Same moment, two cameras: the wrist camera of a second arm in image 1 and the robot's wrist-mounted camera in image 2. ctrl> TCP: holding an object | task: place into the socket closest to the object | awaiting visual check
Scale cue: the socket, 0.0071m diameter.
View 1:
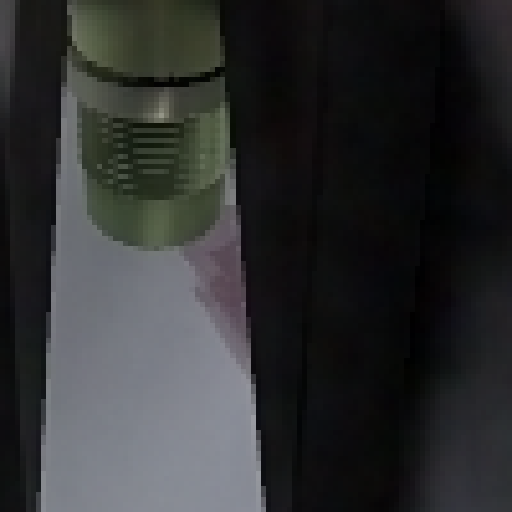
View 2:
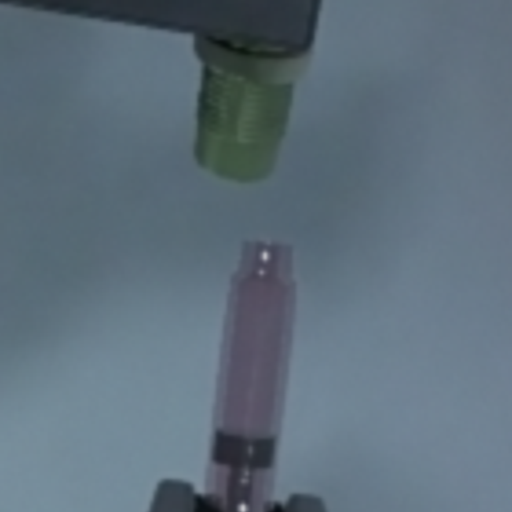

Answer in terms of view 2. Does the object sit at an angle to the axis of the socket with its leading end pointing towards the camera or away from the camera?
Away

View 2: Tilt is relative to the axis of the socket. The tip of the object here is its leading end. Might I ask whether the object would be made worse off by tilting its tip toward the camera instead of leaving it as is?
No

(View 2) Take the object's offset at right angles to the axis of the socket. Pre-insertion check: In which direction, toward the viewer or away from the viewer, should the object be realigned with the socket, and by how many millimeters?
Away from the viewer, 4.0 mm

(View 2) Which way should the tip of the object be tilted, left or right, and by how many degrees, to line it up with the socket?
Right, 4 degrees
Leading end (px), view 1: (218, 234)
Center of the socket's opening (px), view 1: (154, 210)
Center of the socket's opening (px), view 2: (234, 163)
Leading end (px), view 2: (269, 242)
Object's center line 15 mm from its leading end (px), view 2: (251, 388)
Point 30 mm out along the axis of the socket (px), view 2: (195, 405)
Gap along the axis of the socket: 5.6 mm
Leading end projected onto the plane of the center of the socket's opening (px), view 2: (278, 190)
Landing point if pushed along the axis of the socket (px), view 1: (220, 165)
